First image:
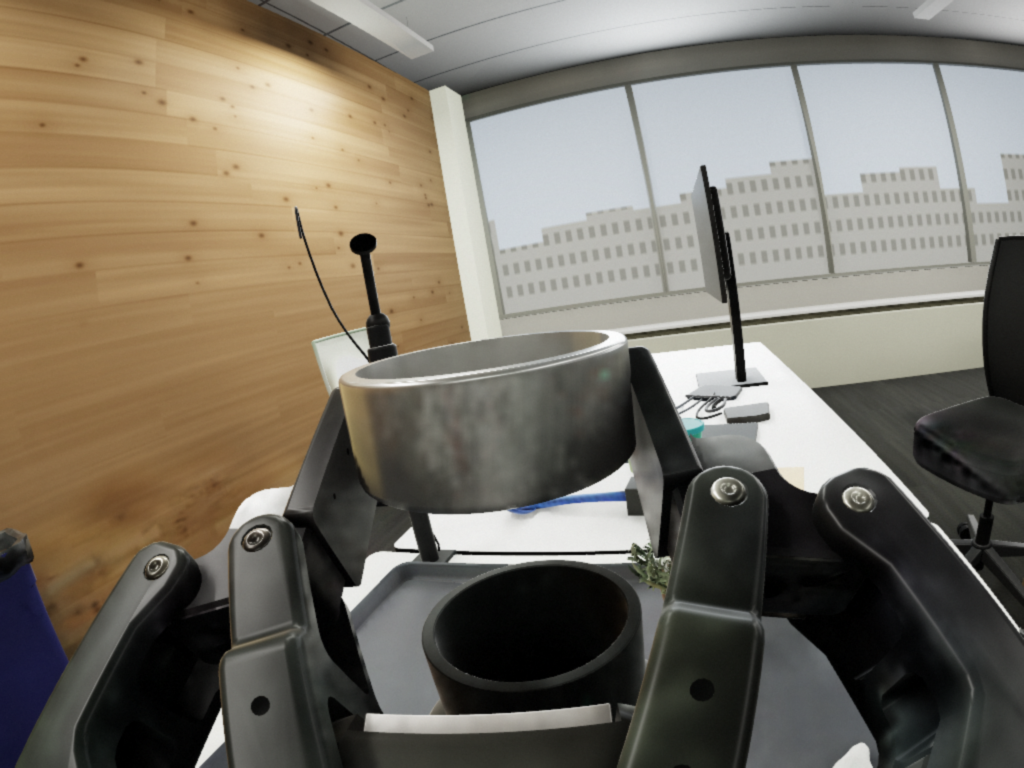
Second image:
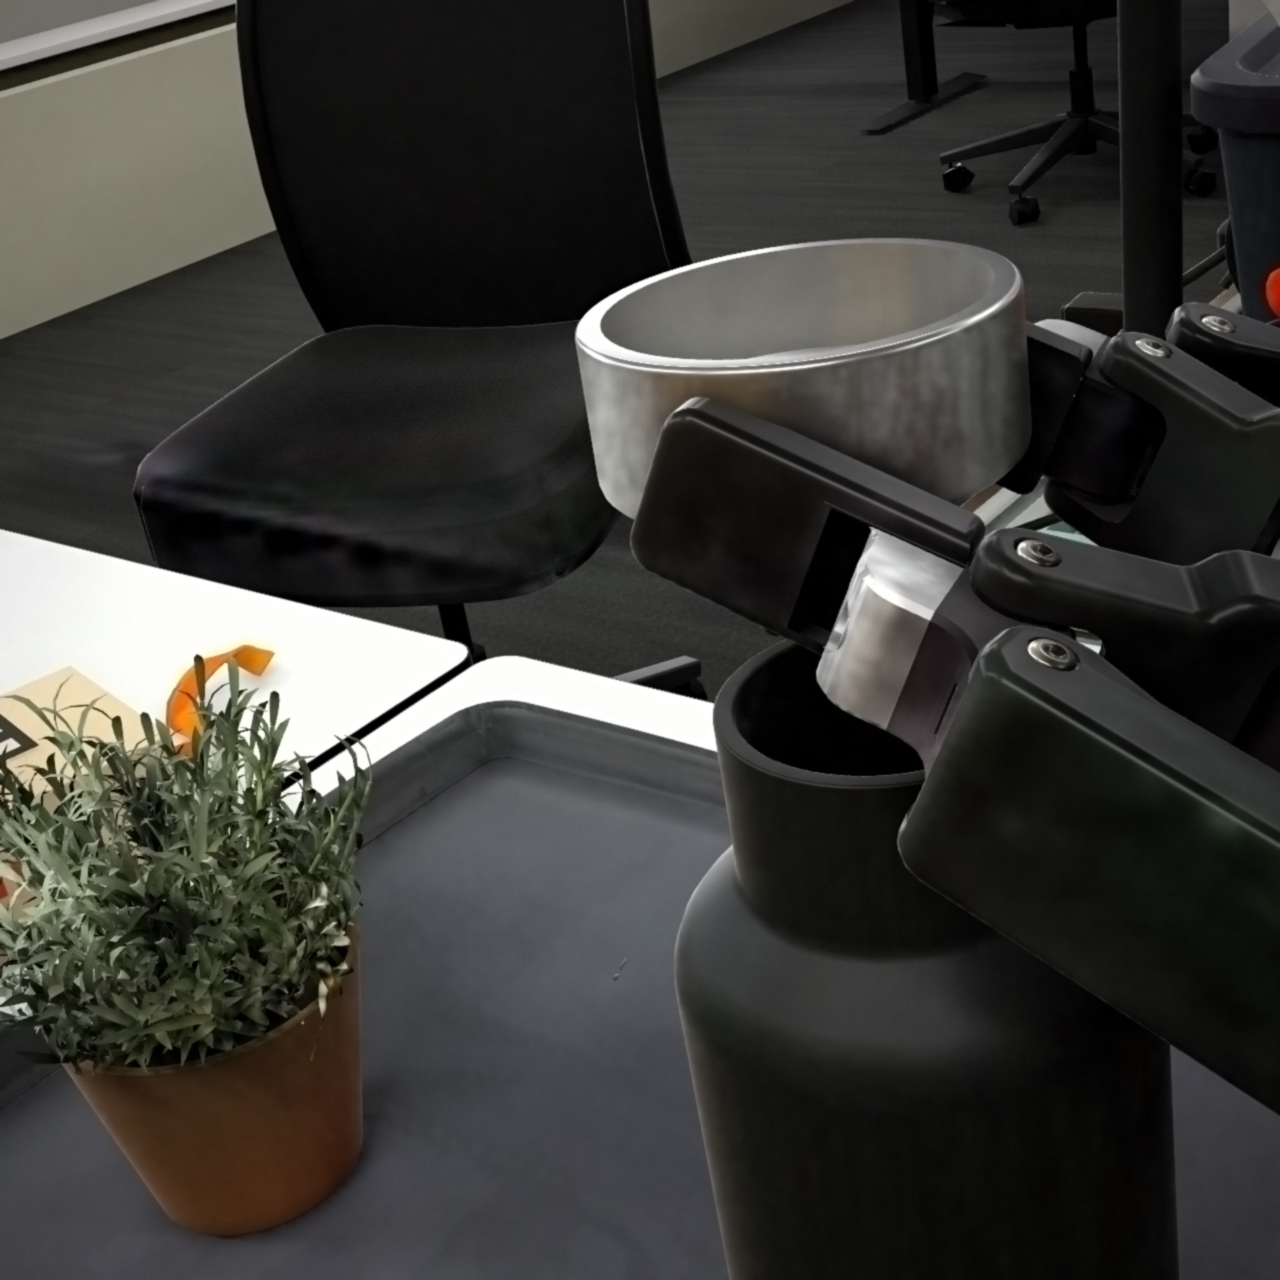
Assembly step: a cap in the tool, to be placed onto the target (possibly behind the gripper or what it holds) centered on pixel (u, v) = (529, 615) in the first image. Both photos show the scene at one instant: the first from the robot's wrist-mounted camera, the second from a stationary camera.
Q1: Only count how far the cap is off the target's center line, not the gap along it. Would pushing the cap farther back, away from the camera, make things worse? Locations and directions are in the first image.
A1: Yes

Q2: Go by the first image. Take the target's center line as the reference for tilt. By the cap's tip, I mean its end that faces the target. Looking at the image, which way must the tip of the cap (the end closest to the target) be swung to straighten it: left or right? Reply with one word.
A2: right
